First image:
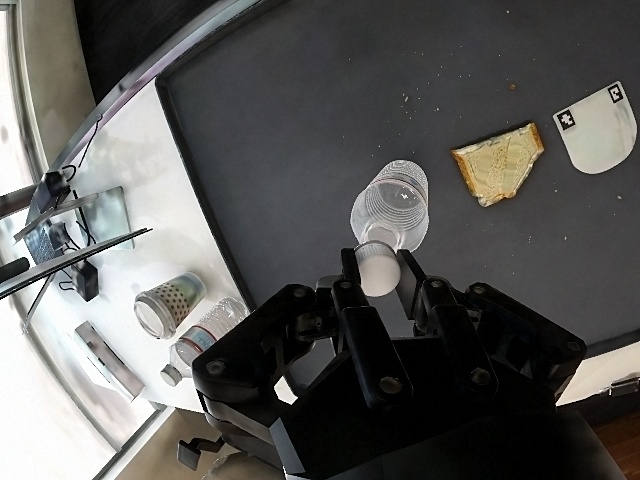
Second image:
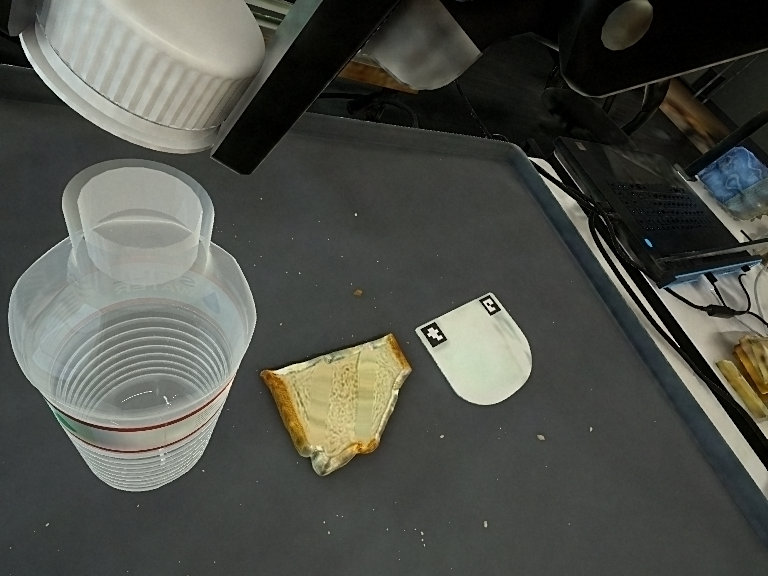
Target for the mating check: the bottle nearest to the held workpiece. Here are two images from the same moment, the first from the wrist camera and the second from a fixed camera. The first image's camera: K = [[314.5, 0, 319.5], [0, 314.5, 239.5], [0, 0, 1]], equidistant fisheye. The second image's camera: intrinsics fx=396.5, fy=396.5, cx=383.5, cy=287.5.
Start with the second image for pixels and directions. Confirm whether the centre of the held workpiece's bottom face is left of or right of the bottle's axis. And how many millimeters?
0.2 mm left
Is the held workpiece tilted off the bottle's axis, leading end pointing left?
yes
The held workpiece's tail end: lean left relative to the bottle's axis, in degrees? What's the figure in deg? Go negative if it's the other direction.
-18
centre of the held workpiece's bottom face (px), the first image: (372, 262)
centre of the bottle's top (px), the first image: (380, 242)
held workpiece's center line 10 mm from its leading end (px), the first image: (375, 270)
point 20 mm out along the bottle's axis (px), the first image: (375, 255)
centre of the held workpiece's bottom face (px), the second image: (138, 79)
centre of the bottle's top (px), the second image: (144, 205)
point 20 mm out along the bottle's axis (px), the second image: (141, 126)
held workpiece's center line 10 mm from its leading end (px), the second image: (162, 26)
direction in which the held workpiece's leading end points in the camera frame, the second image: [-0.70, 0.42, 0.58]
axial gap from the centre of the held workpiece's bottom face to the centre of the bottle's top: 28.8 mm
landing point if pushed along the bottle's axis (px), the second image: (143, 206)
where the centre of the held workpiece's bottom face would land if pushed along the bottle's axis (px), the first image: (380, 243)
